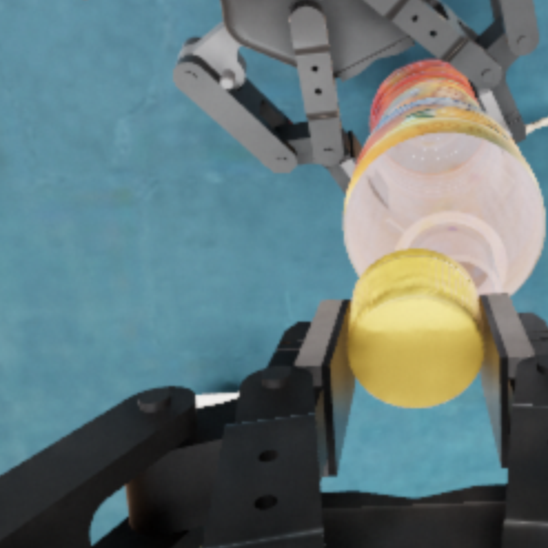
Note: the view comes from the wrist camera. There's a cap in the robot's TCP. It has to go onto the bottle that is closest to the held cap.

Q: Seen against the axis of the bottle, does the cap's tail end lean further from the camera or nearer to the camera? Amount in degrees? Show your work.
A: If it were straight, the cap would be seen about 28° from end-on
It's seen about 30° from end-on
Its tail end leans 30 - 28 = 2° further from the camera, so its leading end points nearer to the camera
Final answer: 2° further
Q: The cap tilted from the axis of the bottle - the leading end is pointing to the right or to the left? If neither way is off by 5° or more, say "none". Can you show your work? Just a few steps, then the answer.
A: Leading end at (415, 306)
20 mm back along its center line: (416, 352)
If it were straight, that would be at (414, 351)
The difference has a component of 1.8 px to the right
At about 4.69 px/mm, that's 1.8 / 4.69 = 0.4 mm
Its tail end leans asin(0.4 / 20) = 1° that way, so its leading end points to the left
Final answer: none
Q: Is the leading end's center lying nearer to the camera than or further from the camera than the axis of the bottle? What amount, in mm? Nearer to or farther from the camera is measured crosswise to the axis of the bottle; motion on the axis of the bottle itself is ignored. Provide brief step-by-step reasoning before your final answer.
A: Leading end at (415, 306), bottle at (453, 300)
Gap along the axis ≈ 7.3 mm
Pushed straight on, it lands at (415, 292)
Its miss has a component of 9.9 px nearer to the camera
Scale that way ≈ 3.55 px/mm
Offset = 9.9 / 3.55 = 2.8 mm
Final answer: 2.8 mm nearer
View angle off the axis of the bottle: 28°
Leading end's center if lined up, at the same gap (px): (455, 314)
